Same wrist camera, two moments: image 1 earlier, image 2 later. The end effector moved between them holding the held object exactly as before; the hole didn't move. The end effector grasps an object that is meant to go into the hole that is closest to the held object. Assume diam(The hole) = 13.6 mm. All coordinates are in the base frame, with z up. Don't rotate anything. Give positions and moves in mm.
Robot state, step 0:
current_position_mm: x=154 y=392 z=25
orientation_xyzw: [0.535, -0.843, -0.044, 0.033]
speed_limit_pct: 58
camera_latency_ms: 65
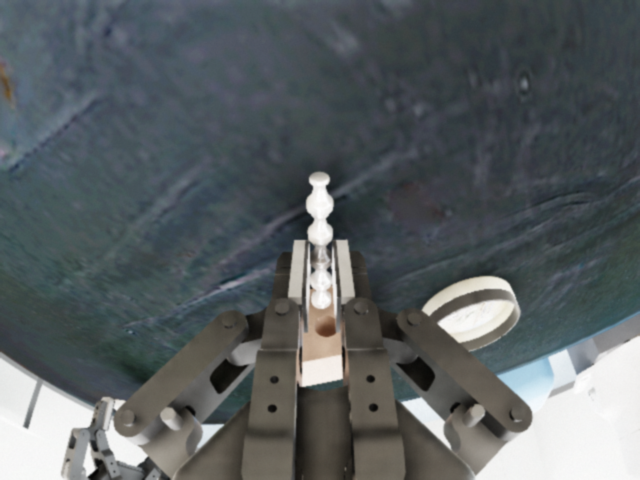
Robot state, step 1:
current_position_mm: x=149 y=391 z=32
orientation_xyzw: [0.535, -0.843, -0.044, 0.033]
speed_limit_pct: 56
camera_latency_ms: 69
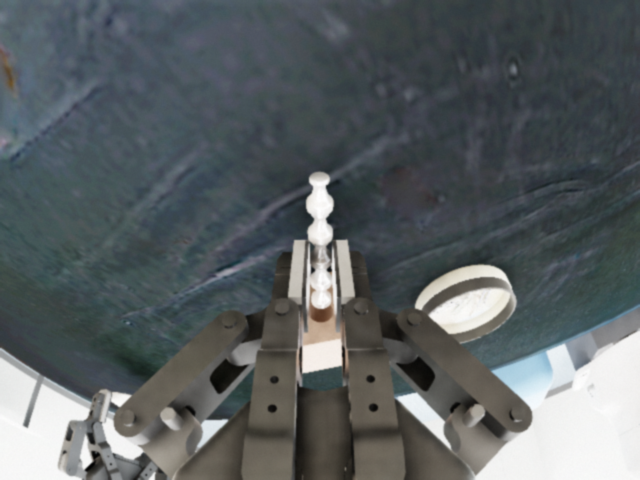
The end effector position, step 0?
x=154 y=392 z=25
